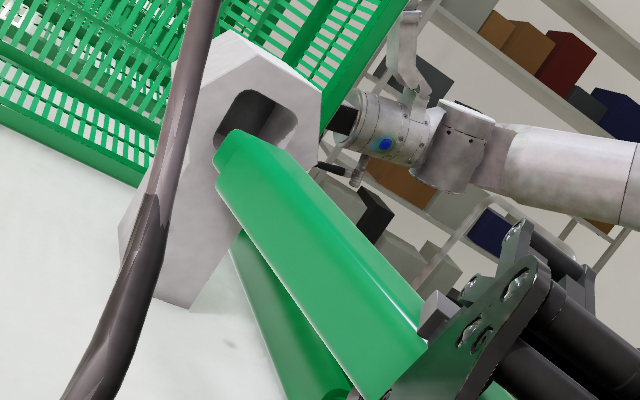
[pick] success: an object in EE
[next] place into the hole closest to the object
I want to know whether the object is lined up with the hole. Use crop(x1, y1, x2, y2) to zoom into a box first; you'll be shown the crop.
crop(110, 30, 380, 300)
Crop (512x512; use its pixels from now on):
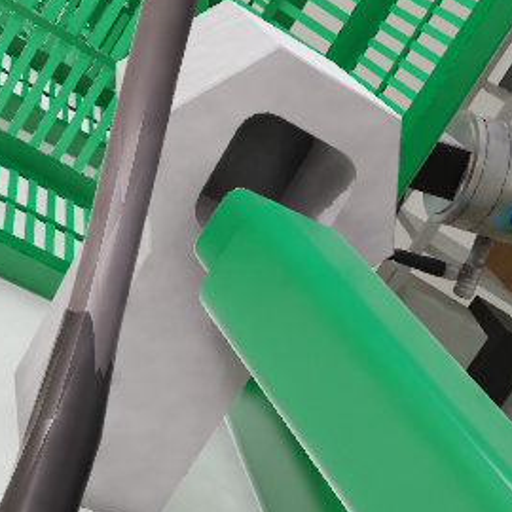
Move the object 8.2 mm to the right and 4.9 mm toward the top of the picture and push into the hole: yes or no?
No. Tilt the object's tail end 12 degrees to the left and 13 degrees toward the top of the picture, pivoting on its leading end. Then make that move, and push it straight in.
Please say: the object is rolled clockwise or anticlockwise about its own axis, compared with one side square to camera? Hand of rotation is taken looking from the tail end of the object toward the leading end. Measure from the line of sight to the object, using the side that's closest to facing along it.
anticlockwise
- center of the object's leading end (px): [241, 231]
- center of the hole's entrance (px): [276, 193]
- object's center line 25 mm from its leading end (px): [299, 303]
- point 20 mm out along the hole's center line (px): [301, 226]
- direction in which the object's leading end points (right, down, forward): [-0.49, -0.55, 0.68]
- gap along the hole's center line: 5.8 mm
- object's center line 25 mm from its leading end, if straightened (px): [270, 279]
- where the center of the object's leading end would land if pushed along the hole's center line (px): [235, 221]
